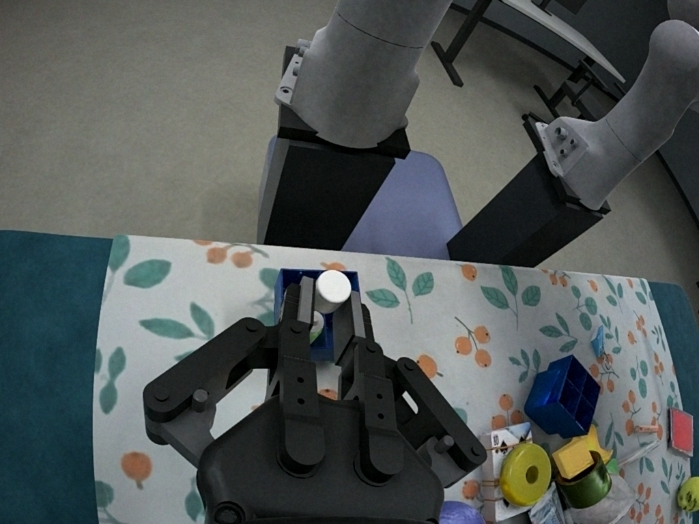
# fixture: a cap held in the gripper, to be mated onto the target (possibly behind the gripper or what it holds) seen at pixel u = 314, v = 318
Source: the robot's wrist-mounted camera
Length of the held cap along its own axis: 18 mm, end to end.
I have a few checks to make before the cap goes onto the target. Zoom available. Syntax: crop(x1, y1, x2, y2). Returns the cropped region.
crop(280, 260, 380, 360)
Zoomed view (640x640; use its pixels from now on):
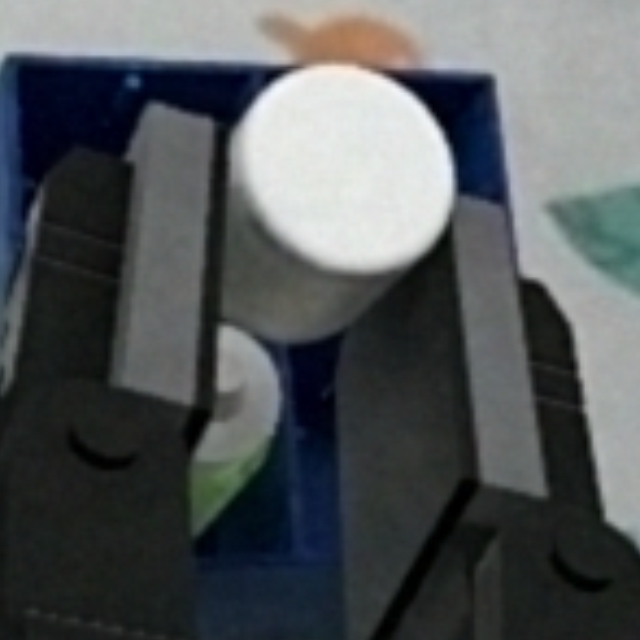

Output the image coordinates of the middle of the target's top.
(224, 370)

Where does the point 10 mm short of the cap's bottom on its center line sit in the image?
(318, 202)

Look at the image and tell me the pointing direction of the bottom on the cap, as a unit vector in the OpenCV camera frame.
[-0.36, 0.42, 0.83]

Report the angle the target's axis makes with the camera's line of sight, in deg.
24

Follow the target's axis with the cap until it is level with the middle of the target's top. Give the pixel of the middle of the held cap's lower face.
(186, 379)

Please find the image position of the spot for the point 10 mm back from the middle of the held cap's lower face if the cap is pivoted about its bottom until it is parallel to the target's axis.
(313, 197)

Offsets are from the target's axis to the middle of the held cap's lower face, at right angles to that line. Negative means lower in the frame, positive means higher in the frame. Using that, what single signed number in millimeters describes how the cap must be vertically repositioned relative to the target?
+1 mm

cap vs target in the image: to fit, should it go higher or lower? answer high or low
high

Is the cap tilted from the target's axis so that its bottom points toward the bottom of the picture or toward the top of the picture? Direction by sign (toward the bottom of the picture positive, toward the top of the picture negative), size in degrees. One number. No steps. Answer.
-2

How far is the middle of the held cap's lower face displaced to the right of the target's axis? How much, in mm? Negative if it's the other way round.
-4

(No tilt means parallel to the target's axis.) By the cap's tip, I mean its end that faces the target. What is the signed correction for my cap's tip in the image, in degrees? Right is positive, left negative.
2°

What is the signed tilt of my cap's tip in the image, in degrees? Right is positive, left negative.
-2°
